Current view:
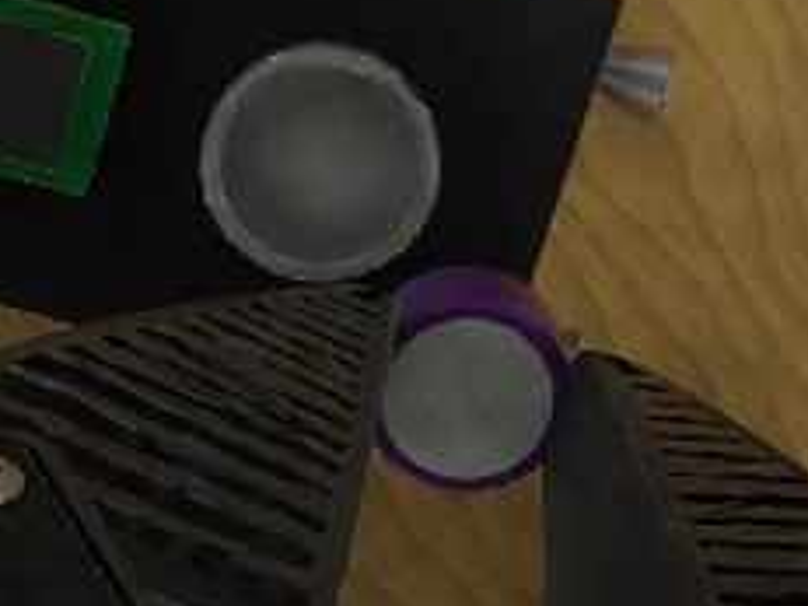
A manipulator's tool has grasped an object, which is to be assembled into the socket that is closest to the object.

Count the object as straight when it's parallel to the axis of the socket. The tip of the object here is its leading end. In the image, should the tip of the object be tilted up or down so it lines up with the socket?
down
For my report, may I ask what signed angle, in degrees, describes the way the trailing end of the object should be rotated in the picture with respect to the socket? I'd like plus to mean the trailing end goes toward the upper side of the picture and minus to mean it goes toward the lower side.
+5°
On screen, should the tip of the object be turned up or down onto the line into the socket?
down
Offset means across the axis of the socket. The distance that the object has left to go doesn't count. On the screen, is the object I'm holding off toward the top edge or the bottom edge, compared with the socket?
bottom
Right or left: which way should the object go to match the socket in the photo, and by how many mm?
Left, 12.9 mm
